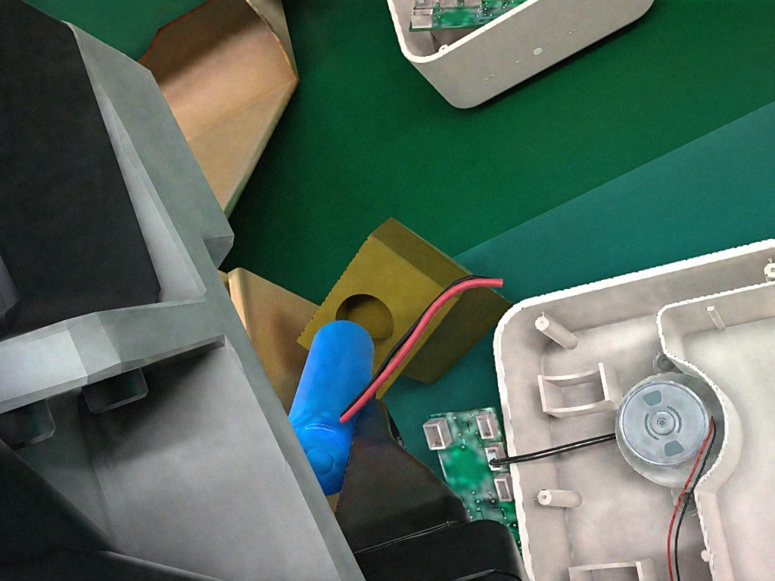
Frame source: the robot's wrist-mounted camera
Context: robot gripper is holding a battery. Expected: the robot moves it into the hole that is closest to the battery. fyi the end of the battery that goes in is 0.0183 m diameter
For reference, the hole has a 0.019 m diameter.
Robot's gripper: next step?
Tilt the battery's back end 14° to the left, pivoting on its leading end. Move the battery 1 mm to the right and 2 mm toward the top of the picture. Then push it straight in.
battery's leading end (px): (343, 348)
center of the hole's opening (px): (364, 322)
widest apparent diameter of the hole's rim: 61 px
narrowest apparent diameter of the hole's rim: 54 px
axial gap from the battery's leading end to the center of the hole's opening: 18 mm
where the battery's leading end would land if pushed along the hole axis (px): (361, 327)
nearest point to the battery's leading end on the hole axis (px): (346, 343)
